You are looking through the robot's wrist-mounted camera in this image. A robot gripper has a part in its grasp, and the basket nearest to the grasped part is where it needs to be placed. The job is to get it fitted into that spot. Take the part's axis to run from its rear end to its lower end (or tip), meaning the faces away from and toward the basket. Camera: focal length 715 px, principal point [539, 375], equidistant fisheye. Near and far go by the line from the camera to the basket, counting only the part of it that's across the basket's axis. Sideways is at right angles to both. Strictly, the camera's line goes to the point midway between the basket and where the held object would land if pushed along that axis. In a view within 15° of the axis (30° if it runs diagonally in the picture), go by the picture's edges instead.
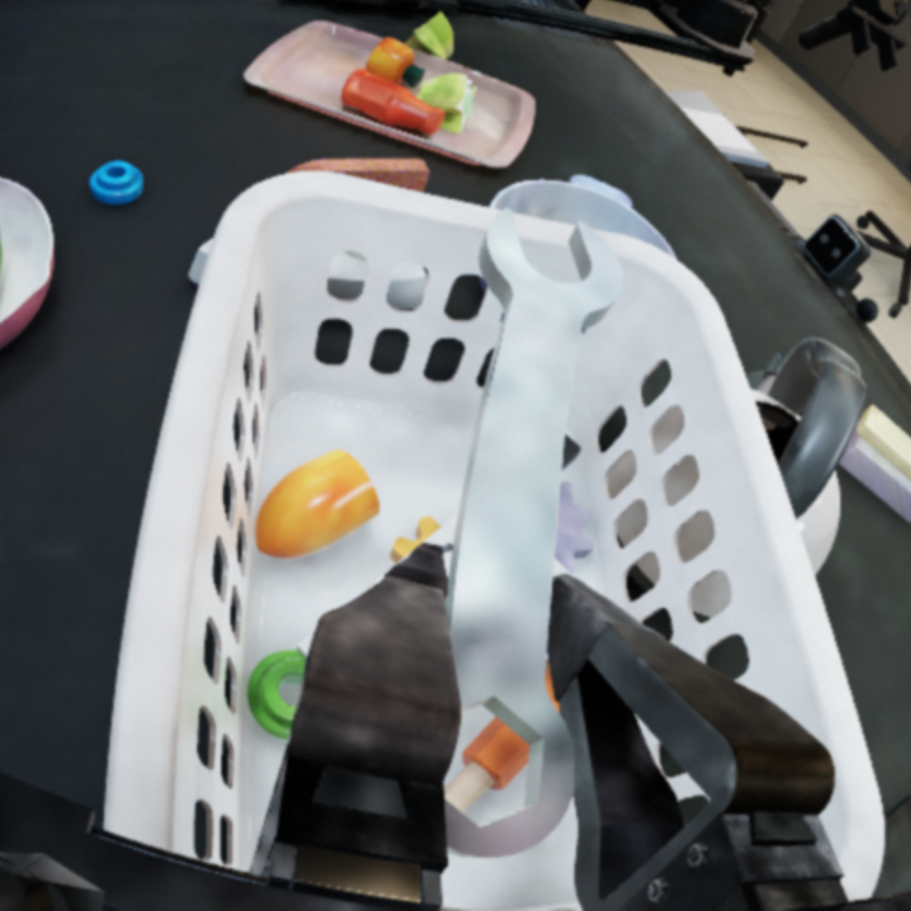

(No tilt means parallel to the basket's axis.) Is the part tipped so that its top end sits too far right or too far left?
right
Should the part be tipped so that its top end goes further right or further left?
left
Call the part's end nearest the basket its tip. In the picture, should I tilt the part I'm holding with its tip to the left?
No
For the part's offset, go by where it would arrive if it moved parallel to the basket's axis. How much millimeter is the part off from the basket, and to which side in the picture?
4.5 mm to the left
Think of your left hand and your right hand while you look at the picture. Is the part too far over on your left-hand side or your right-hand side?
It's too far over on the left-hand side.
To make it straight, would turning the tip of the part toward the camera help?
Yes
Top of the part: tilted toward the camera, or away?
Toward
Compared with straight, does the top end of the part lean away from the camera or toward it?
toward
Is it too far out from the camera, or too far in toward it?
Too far in toward the camera, 6.8 mm.
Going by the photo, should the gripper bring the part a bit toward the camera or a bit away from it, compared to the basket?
A bit away from the camera, 6.8 mm.
